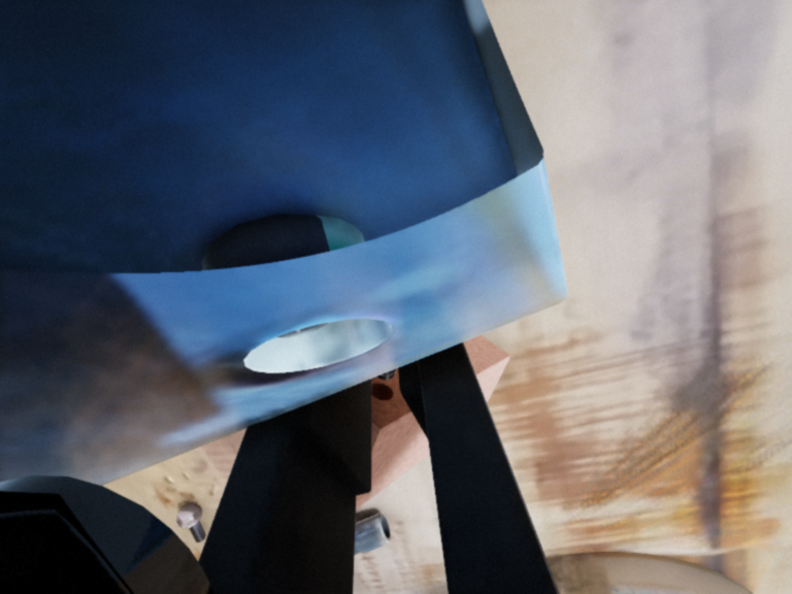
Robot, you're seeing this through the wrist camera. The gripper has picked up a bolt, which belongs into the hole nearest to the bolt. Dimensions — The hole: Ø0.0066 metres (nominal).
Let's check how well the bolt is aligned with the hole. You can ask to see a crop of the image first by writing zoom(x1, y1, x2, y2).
zoom(340, 320, 450, 430)
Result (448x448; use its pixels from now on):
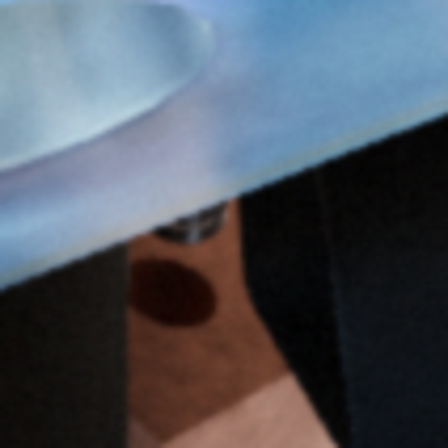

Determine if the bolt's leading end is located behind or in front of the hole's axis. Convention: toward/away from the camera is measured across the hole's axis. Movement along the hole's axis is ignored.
Behind

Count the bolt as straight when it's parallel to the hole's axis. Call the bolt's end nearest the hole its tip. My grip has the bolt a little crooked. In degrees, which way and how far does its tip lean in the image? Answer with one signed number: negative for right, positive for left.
-11.2°

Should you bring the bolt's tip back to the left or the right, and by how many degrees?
The left, 11.2°

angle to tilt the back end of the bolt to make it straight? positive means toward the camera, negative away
-5.7°

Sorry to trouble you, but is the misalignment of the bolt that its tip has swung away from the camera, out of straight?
Yes

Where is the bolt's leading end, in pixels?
[182, 222]

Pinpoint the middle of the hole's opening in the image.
[168, 291]

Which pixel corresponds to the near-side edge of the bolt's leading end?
[172, 252]

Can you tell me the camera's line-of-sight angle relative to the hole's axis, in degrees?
51.5

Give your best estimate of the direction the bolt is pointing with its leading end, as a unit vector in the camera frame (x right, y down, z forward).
[-0.08, 0.87, 0.49]

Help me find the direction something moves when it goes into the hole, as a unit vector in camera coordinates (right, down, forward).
[-0.28, 0.86, 0.42]

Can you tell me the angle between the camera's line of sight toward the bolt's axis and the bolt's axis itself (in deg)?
49.2

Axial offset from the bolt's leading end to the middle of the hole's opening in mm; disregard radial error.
2.3 mm

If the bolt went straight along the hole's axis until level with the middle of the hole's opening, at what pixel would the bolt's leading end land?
[172, 249]

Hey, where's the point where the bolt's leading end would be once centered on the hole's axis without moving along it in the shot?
[178, 264]
